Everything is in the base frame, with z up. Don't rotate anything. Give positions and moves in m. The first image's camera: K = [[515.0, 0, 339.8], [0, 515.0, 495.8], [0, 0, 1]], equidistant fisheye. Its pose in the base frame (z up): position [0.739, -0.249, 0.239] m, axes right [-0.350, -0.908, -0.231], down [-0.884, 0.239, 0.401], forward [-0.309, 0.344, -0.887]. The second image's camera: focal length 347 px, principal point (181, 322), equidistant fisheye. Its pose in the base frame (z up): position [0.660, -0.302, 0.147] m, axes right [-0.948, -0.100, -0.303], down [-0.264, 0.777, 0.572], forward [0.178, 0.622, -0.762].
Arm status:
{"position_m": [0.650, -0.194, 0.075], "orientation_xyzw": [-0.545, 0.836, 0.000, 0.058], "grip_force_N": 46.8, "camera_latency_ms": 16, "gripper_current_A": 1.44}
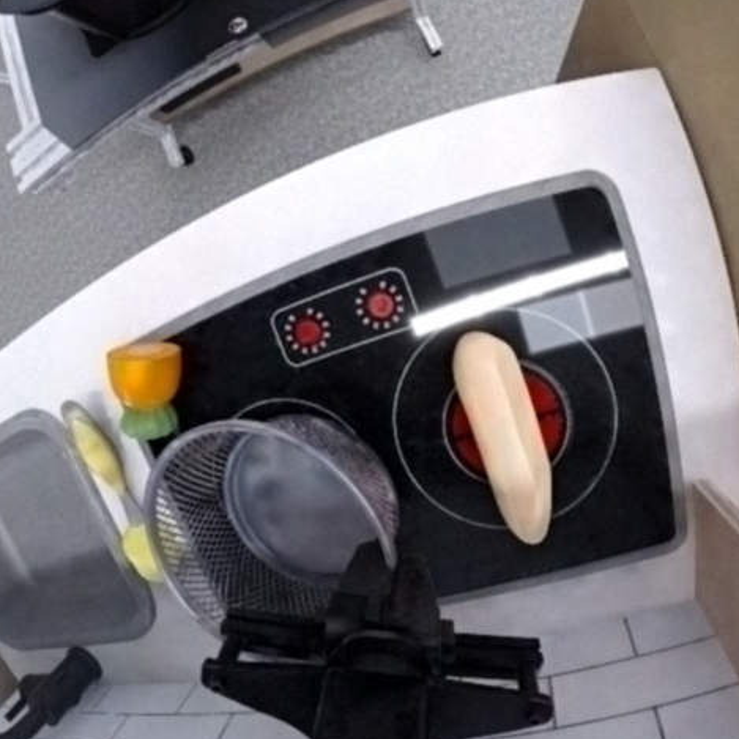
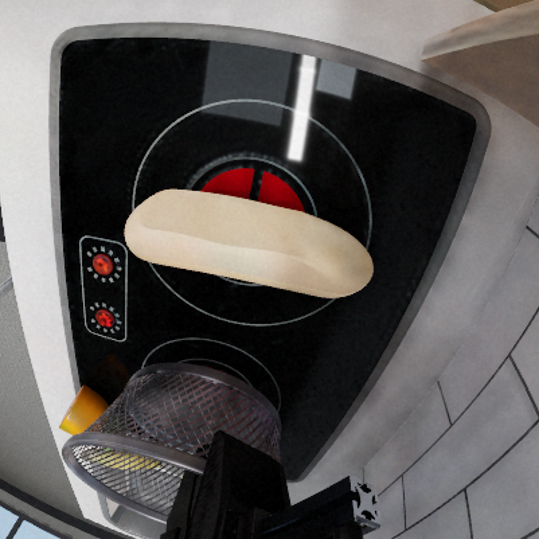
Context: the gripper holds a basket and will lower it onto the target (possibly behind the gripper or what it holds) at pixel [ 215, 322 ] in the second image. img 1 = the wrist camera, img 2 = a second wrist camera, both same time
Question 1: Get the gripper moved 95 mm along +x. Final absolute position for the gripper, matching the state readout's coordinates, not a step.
[0.745, -0.194, 0.075]

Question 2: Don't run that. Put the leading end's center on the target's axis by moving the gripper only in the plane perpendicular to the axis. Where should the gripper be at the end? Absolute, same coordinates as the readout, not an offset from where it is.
[0.657, -0.231, 0.075]
